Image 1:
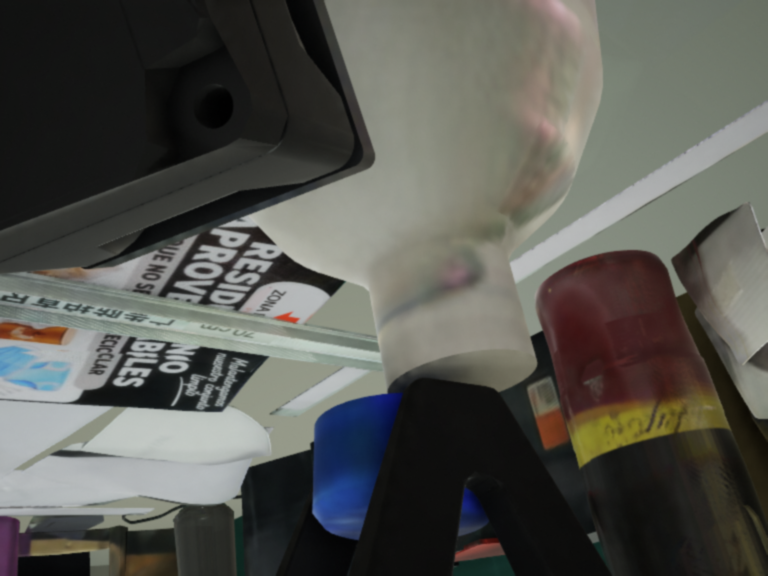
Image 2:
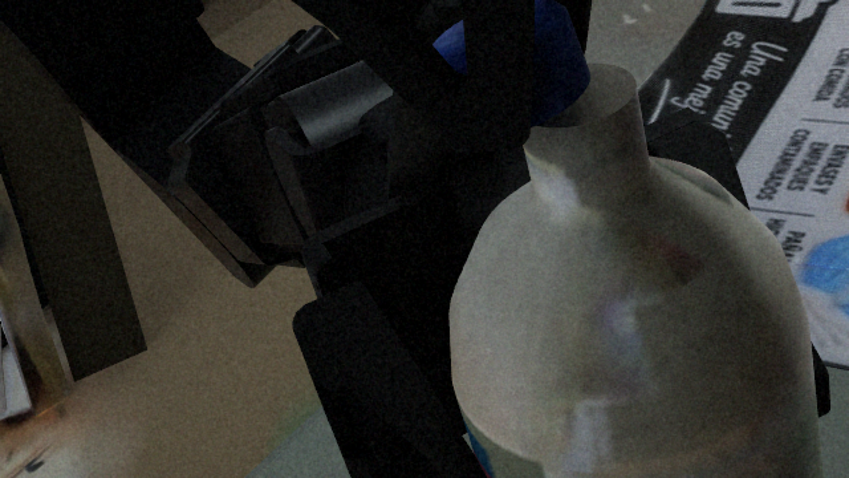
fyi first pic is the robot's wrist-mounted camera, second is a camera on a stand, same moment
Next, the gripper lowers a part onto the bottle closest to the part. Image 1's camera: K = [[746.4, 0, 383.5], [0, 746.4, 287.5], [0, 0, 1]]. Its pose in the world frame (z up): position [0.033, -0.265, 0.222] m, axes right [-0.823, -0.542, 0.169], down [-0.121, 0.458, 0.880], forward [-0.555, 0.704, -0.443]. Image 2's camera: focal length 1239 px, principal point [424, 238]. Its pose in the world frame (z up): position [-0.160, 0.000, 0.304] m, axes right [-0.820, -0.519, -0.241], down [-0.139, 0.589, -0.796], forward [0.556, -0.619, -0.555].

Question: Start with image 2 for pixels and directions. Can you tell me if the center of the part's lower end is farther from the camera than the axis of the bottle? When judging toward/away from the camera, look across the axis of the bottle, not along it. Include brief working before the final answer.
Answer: Image 2: leading end at [520, 99], bottle at [574, 94]
Image 1: leading end at [402, 427], bottle at [462, 380]
Let g be the gap along the axis, d the offset away from image 2's camera, and s the offset to the right in image 2
s ≈ -10.4 mm
In image 2 it looks 1.2 mm out along the axis: 0.87 g + 0.48 d + 0.01 s = 1.2
In image 1 it looks 5.4 mm out along the axis: 0.95 g - 0.31 d + 0.05 s = 5.4
Solving: g = 4.5 mm, d = -5.4 mm
Answer: no

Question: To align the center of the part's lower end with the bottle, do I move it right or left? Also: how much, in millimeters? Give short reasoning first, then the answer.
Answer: Leading end at [520, 99], bottle at [574, 94]
Gap along the axis ≈ 4.5 mm
Pushed straight on, it lands at [524, 119]
Its miss has a component of 54.0 px left
Scale that way ≈ 5.18 px/mm
Offset = 54.0 / 5.18 = 10.4 mm
Answer: 10.4 mm right

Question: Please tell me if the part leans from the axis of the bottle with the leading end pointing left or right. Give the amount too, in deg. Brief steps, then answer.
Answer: Leading end at [520, 99]
10 mm back along its center line: [501, 53]
If it were straight, that would be at [509, 53]
The difference has a component of 7.6 px left
At about 5.37 px/mm, that's 7.6 / 5.37 = 1.4 mm
Its tail end leans asin(1.4 / 10) = 8° that way, so its leading end points right
Answer: 8° right

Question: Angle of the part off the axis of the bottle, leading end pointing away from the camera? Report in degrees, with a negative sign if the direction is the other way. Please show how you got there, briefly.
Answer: If it were straight, the part would be seen about 61° from end-on
It's seen about 66° from end-on
Its tail end leans 66 - 61 = 5° farther from the camera, so its leading end points closer to the camera
Answer: -5
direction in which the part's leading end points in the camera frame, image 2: [0.38, 0.80, 0.46]
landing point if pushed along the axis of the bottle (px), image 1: [397, 401]
